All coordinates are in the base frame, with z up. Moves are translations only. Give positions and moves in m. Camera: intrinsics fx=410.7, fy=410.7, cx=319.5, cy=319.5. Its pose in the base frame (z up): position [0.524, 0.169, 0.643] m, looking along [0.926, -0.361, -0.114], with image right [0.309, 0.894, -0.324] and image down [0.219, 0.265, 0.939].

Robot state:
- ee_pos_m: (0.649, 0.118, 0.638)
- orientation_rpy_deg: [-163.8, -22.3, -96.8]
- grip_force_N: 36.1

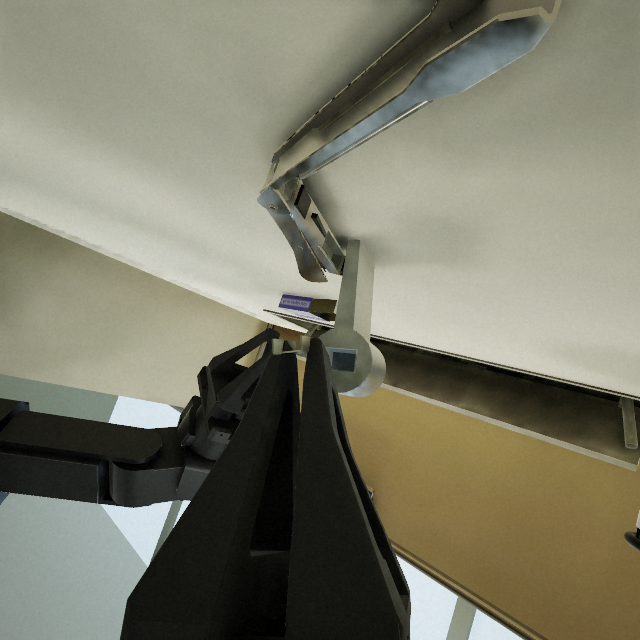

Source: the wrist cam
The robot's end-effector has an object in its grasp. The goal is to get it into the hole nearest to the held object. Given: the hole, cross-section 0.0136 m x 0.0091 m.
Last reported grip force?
36.1 N
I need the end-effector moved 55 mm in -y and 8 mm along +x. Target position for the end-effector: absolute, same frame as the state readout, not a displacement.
(0.657, 0.063, 0.638)
